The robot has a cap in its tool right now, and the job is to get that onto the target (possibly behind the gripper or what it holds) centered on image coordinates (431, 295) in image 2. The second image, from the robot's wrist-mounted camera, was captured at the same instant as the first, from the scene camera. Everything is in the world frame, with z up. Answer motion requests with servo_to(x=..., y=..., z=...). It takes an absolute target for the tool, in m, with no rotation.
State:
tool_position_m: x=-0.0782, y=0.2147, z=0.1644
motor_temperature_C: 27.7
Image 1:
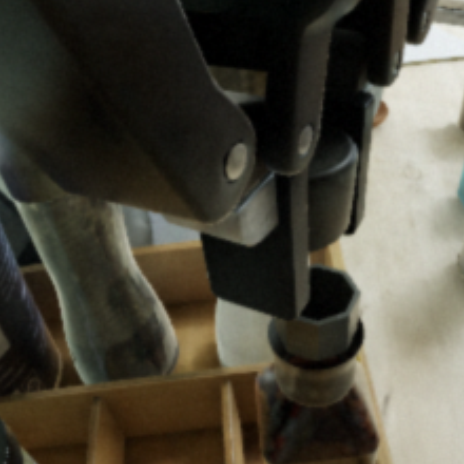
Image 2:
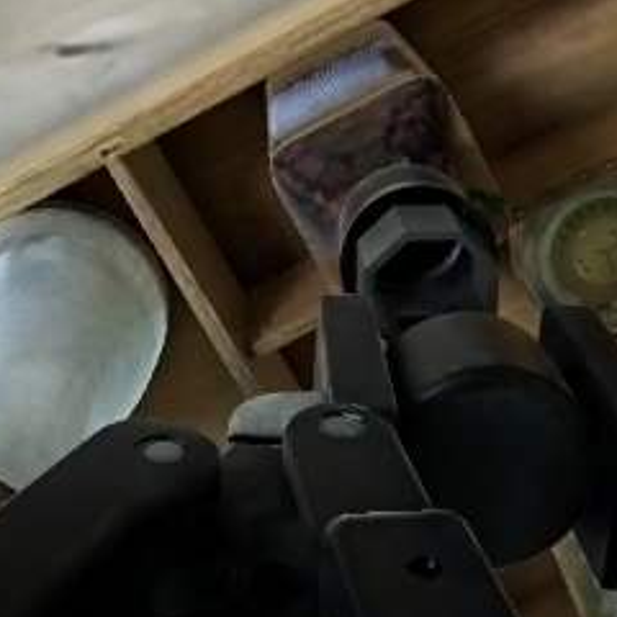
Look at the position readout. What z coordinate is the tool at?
0.1644
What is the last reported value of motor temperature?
27.7 C
